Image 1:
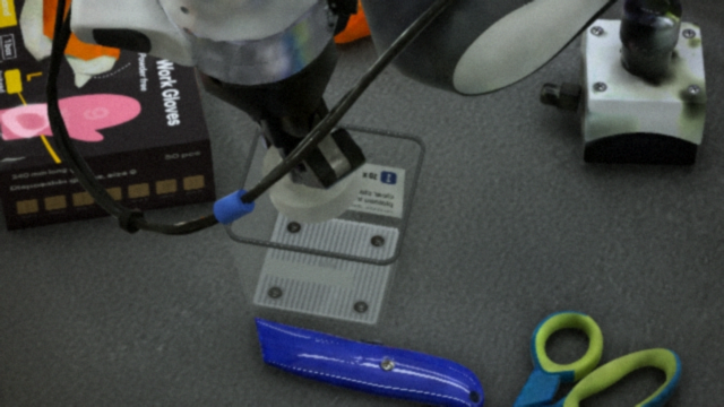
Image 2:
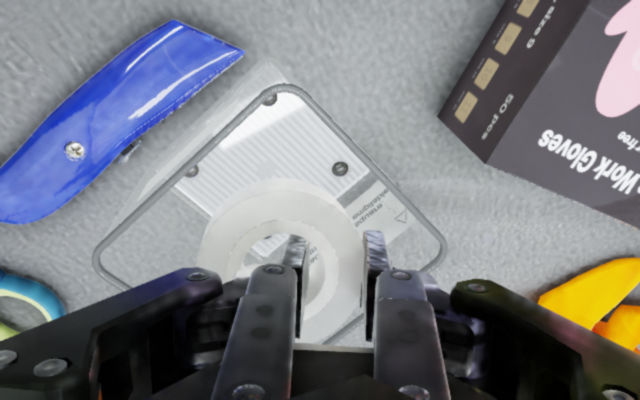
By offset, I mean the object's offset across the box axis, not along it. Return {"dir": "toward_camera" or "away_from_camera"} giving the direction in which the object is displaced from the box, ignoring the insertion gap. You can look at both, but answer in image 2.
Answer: {"dir": "toward_camera"}

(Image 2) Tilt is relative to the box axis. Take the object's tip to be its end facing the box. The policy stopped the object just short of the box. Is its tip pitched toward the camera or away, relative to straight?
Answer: Its tip is pitched away from the camera.
